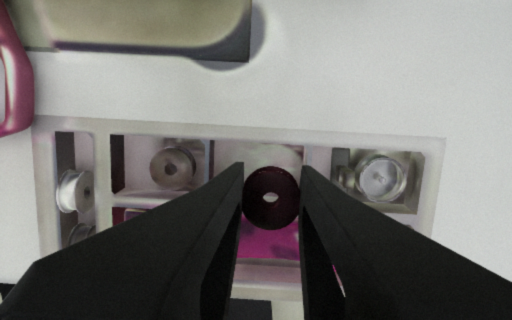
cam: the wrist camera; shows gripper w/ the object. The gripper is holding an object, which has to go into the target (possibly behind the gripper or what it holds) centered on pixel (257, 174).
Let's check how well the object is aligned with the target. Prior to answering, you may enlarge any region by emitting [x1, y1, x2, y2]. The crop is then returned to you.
[150, 50, 370, 270]
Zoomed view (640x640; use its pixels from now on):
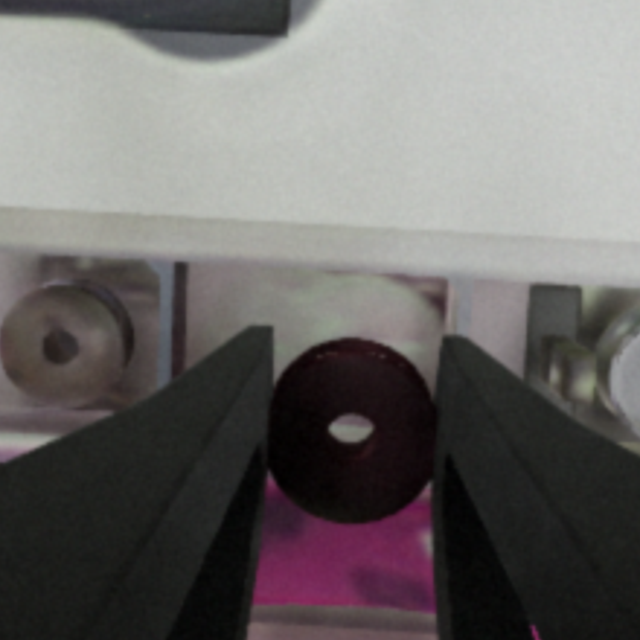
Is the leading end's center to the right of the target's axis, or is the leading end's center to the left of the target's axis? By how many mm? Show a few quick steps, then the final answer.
Leading end at [350, 419], target at [311, 361]
Gap along the axis ≈ 31.8 mm
Pushed straight in, it lands at [347, 360]
Its miss has a component of 36.0 px right
Scale that way ≈ 6.42 px/mm
Offset = 36.0 / 6.42 = 5.6 mm
So: 5.6 mm right
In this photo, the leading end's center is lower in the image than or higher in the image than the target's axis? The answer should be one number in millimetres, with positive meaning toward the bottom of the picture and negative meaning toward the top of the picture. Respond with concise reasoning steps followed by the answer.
Leading end at [350, 419], target at [311, 361]
Gap along the axis ≈ 31.8 mm
Pushed straight in, it lands at [347, 360]
Its miss has a component of 1.2 px toward the top of the picture
Scale that way ≈ 6.26 px/mm
Offset = 1.2 / 6.26 = 0.2 mm
So: -0.2
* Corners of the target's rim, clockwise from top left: [173, 260], [461, 277], [446, 459], [167, 443]
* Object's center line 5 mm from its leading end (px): [351, 430]
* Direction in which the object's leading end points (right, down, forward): [0.03, -0.18, 0.98]
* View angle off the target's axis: 13°
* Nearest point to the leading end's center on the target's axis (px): [305, 420]
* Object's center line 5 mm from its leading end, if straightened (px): [351, 431]
